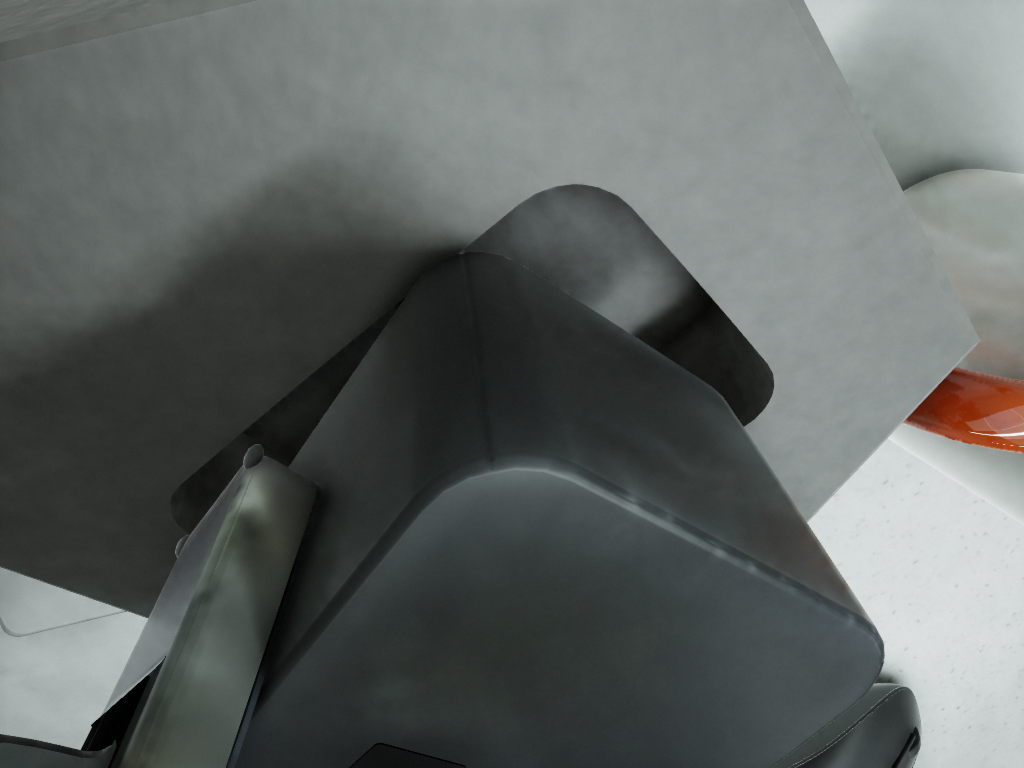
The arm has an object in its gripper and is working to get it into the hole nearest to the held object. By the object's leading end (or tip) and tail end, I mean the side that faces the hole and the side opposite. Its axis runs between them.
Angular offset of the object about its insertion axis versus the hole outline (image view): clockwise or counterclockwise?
counterclockwise

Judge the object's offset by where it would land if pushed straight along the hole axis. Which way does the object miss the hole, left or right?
left

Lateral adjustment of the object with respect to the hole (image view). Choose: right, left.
Right

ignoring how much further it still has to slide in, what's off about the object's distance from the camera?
it's too far

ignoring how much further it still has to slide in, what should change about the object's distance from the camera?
make it closer

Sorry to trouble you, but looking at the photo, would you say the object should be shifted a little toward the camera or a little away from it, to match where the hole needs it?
toward

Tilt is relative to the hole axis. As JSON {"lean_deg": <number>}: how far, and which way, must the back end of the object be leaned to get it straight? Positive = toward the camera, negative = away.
{"lean_deg": -12}
